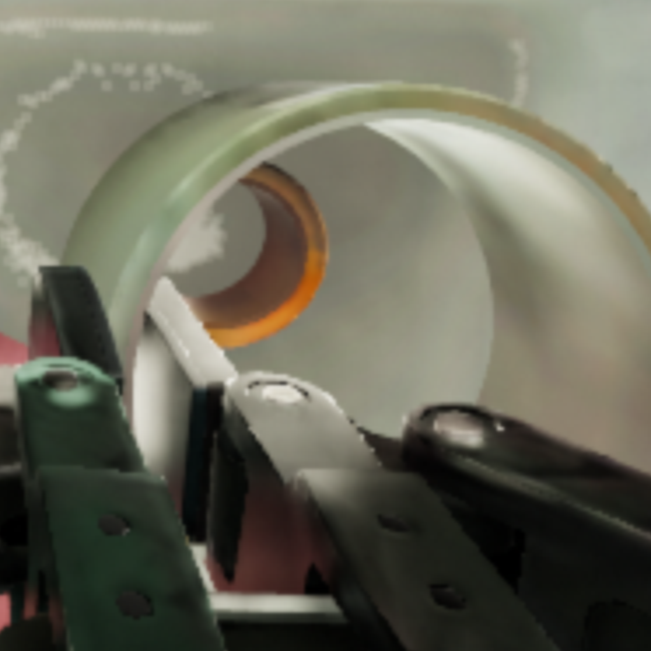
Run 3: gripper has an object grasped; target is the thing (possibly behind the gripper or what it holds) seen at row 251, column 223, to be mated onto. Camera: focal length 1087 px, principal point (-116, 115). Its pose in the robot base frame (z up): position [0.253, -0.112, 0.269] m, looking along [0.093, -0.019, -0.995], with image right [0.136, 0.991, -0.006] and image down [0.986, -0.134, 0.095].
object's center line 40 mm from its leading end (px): (384, 385)
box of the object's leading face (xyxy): [53, 83, 518, 557]
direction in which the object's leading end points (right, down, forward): [0.01, -0.04, 1.00]
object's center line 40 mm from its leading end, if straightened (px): (385, 401)
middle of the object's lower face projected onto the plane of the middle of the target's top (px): (207, 261)
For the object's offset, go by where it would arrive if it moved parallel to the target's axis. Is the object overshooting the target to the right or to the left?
left
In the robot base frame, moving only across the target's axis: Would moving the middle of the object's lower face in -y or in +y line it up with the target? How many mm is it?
+y, 3.8 mm
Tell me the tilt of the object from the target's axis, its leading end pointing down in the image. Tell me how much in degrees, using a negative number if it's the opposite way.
+3
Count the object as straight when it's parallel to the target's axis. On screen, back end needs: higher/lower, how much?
Lower, 3°
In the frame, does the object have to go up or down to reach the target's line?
It has to go up in the frame.
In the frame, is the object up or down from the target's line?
It's down from the line in the frame.
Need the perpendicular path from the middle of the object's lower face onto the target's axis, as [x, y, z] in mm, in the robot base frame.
[-1.7, 3.8, 0.0]
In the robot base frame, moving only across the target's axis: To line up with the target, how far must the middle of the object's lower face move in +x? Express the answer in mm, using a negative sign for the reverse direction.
-1.7
